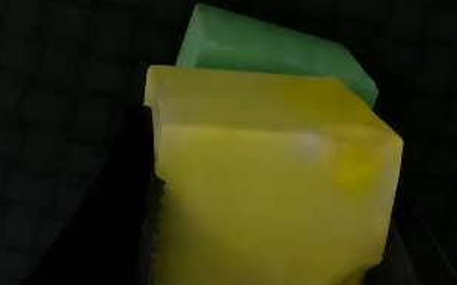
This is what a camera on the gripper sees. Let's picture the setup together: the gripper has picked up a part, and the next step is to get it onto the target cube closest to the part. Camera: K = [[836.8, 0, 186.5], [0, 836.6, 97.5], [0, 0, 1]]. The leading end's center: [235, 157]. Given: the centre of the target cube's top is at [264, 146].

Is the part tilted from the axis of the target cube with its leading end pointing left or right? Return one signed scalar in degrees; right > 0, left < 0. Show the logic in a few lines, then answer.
Leading end at [235, 157]
30 mm back along its center line: [262, 227]
If it were straight, that would be at [247, 233]
The difference has a component of 15.9 px right
At about 6.71 px/mm, that's 15.9 / 6.71 = 2.4 mm
Its tail end leans asin(2.4 / 30) = 5° that way, so its leading end points left
Final answer: -5
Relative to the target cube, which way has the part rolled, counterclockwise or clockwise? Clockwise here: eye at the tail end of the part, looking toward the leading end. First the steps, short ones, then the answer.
Across its leading end, its midline runs from [139, 151] to [328, 163]
Matched to the target cube, that would run from [143, 132] to [323, 181]
So it's rolled about 12° counterclockwise
Final answer: Counterclockwise
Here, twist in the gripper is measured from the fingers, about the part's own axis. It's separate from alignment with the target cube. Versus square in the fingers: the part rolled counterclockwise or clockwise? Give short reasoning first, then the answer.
Across its leading end, its midline runs from [139, 151] to [328, 163]
Square in the fingers, that would run from [143, 133] to [323, 180]
So it's rolled about 11° counterclockwise
Final answer: Counterclockwise
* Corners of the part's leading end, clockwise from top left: [147, 62], [341, 77], [315, 244], [132, 235]
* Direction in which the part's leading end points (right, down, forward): [-0.08, -0.28, 0.96]
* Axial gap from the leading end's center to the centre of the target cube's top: 4.0 mm
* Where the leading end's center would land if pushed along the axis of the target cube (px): [233, 149]
